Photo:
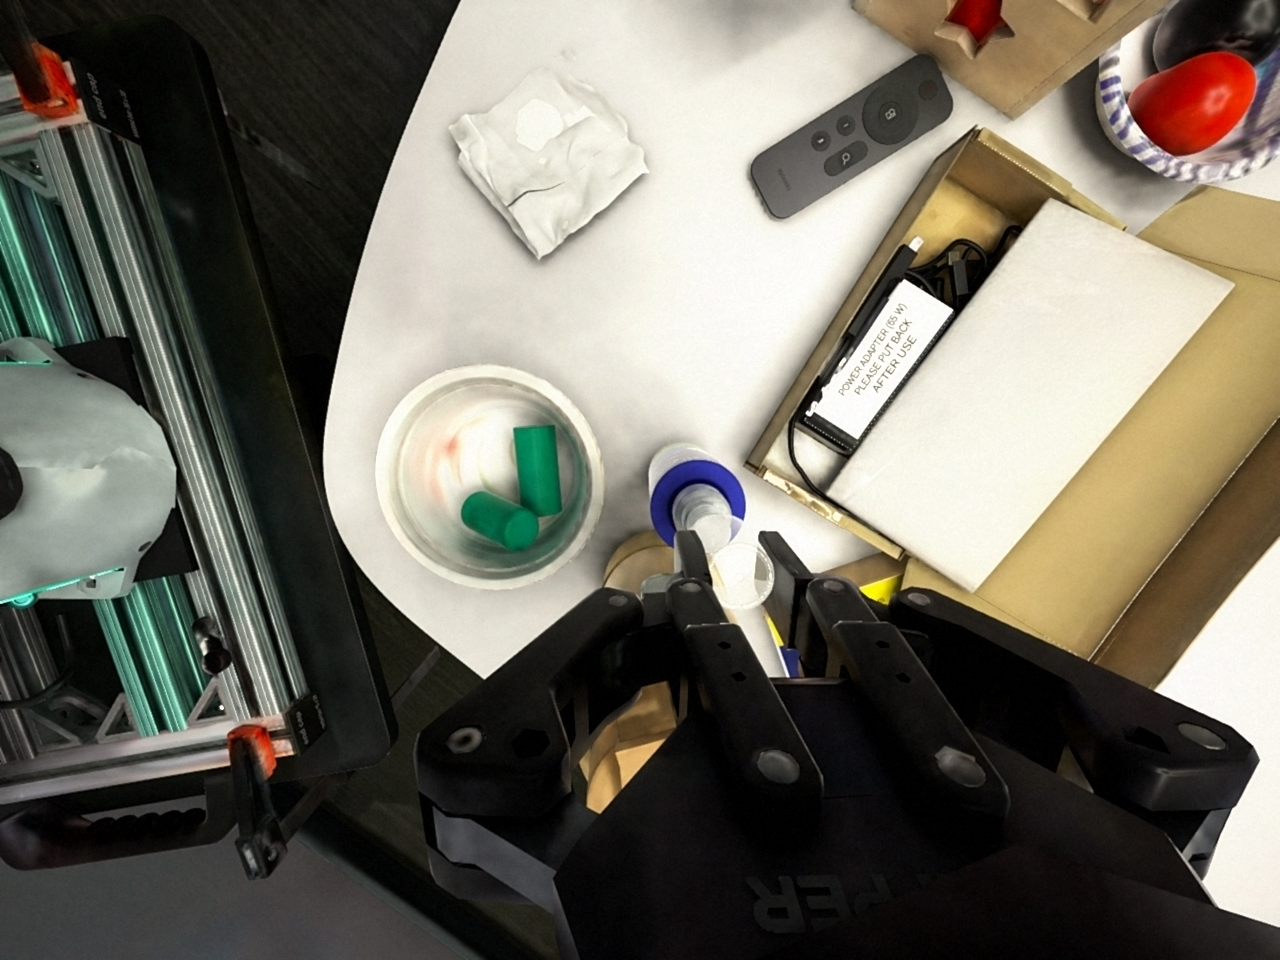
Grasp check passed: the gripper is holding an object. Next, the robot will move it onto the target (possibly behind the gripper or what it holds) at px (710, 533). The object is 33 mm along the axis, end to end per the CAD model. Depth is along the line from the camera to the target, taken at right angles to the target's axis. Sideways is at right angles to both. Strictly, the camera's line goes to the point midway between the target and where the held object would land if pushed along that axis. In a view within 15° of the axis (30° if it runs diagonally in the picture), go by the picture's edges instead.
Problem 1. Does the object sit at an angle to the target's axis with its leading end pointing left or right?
left
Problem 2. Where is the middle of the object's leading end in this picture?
(719, 551)
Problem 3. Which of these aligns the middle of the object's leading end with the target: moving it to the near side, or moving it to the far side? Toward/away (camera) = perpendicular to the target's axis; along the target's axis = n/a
far side
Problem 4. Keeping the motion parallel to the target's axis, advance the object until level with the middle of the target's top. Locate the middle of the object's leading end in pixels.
(708, 529)
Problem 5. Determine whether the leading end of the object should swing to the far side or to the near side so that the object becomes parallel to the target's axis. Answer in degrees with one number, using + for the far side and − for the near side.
-2
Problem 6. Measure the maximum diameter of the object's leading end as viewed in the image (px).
76 px
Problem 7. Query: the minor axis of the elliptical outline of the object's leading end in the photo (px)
74 px
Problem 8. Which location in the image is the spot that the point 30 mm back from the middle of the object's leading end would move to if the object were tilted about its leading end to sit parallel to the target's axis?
(733, 579)
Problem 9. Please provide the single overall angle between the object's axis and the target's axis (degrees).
4°
